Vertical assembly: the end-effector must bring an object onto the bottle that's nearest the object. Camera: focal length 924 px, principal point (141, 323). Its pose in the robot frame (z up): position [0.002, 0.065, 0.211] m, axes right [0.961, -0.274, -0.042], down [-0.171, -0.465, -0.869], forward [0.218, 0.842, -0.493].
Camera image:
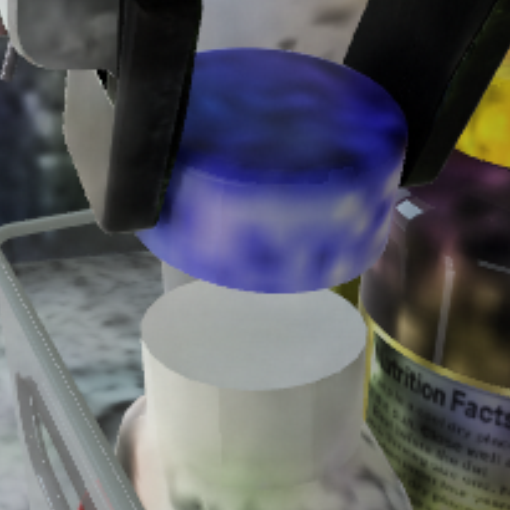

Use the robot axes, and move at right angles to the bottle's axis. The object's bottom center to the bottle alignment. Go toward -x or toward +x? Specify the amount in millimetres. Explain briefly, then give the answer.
Move to the right ≈ 0.0 mm, along [0.92, -0.38, 0.00]
Move further from the camera ≈ -0.1 mm, along [0.38, 0.92, 0.00]
x: 0.0 × 0.92 + -0.1 × 0.38 = 0.0 mm
Answer: 0.0 mm
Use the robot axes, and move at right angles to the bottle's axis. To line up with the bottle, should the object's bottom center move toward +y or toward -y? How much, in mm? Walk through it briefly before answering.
Move to the right ≈ 0.0 mm, along [0.92, -0.38, 0.00]
Move further from the camera ≈ -0.1 mm, along [0.38, 0.92, 0.00]
y: 0.0 × -0.38 + -0.1 × 0.92 = -0.1 mm
Answer: -y, 0.1 mm
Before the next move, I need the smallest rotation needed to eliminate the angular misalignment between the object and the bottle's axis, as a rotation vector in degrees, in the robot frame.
[-10, -1, 0]
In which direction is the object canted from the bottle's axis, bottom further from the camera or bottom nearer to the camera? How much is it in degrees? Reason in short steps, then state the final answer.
If it were straight, the object would be seen about 67° from end-on
It's seen about 58° from end-on
Its tail end leans 67 - 58 = 9° nearer to the camera, so its bottom points further from the camera
Answer: further, 9°
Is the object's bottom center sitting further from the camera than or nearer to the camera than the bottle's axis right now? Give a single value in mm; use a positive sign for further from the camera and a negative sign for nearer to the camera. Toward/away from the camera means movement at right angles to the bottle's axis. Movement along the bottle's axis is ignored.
+0.1
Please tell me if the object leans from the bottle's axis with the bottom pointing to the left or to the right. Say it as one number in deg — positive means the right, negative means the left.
-5
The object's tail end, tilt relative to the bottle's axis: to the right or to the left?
right
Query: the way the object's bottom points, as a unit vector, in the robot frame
[-0.02, 0.18, -0.98]
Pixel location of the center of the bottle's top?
(253, 324)
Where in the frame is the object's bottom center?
(255, 213)
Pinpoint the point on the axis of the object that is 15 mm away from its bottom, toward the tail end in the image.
(267, 120)
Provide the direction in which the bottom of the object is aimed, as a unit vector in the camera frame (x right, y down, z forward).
[-0.03, 0.77, 0.63]
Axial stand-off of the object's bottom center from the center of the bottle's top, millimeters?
18.7 mm
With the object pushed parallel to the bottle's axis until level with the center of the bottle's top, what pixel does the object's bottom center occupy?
(253, 324)
